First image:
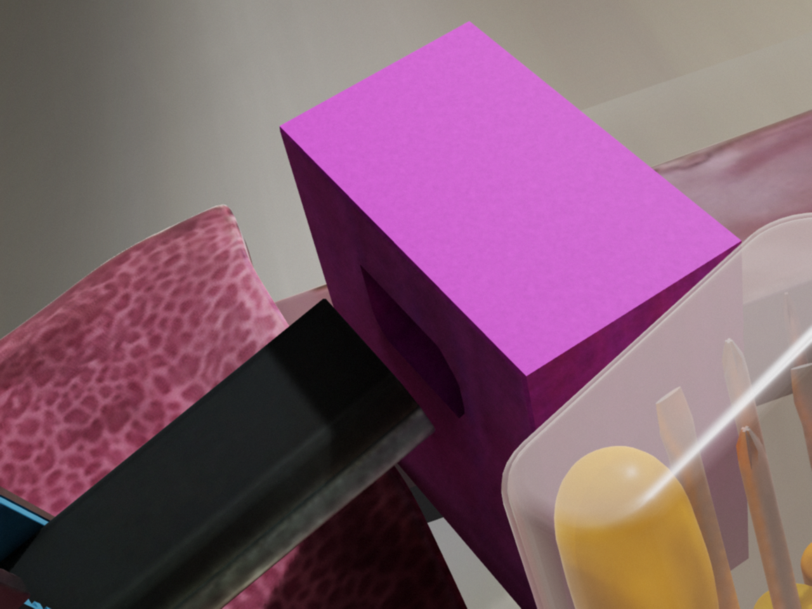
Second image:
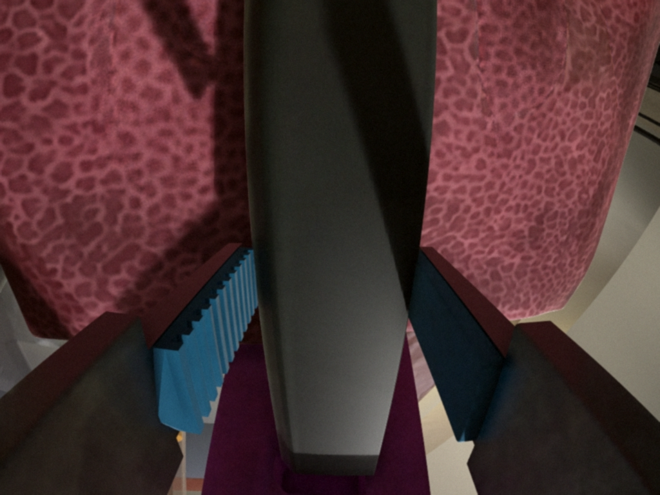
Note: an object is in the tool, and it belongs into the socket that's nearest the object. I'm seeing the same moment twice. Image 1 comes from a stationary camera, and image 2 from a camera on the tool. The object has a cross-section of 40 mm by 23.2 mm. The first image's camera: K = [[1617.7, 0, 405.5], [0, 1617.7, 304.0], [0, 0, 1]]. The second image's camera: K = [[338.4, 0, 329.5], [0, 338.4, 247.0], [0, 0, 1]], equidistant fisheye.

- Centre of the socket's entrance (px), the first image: [413, 345]
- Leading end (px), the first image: [383, 368]
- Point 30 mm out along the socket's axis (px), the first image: [308, 409]
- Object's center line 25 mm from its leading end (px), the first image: [304, 434]
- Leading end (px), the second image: [327, 453]
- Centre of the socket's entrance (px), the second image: [319, 469]
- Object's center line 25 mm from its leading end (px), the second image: [328, 422]
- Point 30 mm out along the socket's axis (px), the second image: [318, 451]
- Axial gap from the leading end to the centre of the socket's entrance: 7.7 mm
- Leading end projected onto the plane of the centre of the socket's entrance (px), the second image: [327, 458]
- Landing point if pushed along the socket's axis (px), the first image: [409, 352]
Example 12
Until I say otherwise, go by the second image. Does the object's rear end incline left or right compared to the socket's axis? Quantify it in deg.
0.4° right
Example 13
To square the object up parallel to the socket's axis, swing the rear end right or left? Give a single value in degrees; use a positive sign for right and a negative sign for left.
-0.4
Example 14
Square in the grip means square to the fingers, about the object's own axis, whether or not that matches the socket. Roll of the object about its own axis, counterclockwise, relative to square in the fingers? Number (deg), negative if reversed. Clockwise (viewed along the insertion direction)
-0.5
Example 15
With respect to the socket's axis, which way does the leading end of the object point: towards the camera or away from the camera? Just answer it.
Towards
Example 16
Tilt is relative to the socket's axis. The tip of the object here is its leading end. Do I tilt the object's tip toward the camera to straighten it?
No.
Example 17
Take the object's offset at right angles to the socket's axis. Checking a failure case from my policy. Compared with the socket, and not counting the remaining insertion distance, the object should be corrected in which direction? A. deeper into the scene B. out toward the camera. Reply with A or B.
B
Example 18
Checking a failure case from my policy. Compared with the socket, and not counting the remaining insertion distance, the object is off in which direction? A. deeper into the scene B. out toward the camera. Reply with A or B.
A
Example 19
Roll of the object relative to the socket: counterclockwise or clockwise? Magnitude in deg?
1.1° clockwise
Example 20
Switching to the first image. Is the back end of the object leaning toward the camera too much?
No
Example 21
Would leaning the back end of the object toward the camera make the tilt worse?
No
